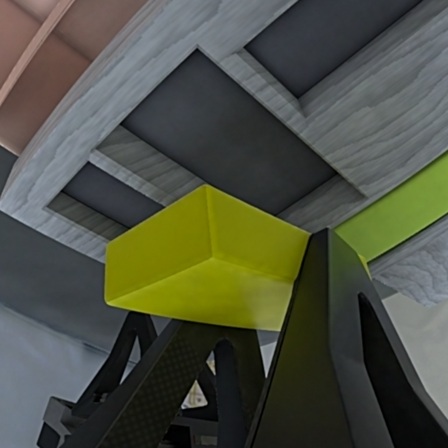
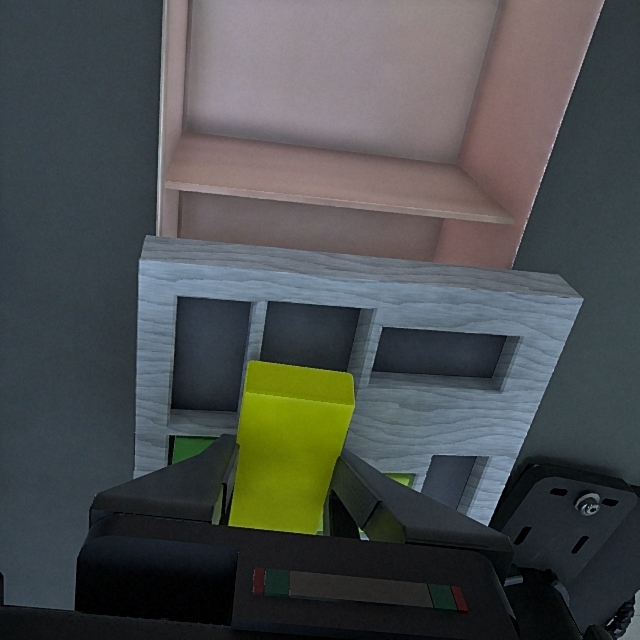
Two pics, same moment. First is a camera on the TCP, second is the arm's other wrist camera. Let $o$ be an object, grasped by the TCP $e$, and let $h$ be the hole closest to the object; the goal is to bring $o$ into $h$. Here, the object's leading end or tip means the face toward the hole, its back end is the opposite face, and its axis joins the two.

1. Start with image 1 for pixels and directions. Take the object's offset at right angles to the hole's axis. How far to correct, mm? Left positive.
-1.3 mm
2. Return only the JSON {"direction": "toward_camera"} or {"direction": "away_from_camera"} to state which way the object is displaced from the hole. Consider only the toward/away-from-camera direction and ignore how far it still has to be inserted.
{"direction": "away_from_camera"}
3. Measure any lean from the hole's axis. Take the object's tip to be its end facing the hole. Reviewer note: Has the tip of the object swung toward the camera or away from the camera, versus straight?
The tip has swung 10° toward the camera.
